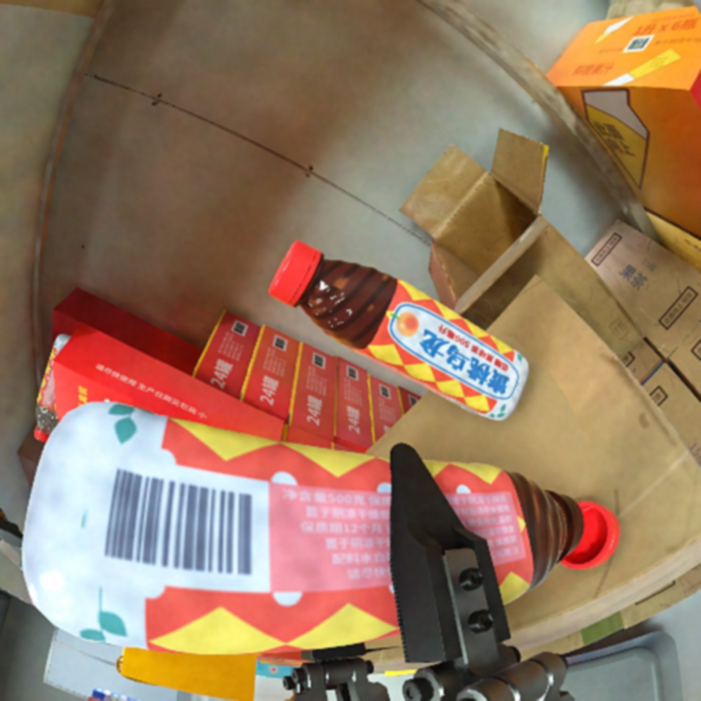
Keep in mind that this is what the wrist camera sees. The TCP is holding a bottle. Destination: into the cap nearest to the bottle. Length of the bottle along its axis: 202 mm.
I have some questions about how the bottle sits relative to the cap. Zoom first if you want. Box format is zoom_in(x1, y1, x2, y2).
zoom_in(361, 340, 701, 680)
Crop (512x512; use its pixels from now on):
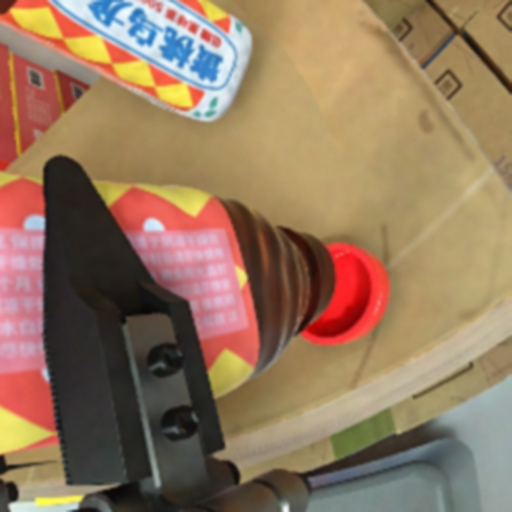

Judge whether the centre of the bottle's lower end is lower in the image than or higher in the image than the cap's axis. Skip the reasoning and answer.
Higher

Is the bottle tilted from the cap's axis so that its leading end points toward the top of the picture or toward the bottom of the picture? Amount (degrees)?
12° up

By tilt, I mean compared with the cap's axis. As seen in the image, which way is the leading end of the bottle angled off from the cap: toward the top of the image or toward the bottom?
top
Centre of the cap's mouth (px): (330, 293)
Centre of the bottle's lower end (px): (293, 280)
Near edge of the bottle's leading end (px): (335, 286)
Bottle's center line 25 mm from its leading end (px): (251, 289)
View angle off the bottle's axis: 32°
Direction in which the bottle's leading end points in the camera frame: [0.89, 0.22, 0.39]
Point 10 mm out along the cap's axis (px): (319, 292)
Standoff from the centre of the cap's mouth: 31.8 mm
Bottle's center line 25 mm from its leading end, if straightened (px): (255, 273)
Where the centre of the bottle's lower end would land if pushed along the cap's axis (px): (330, 286)
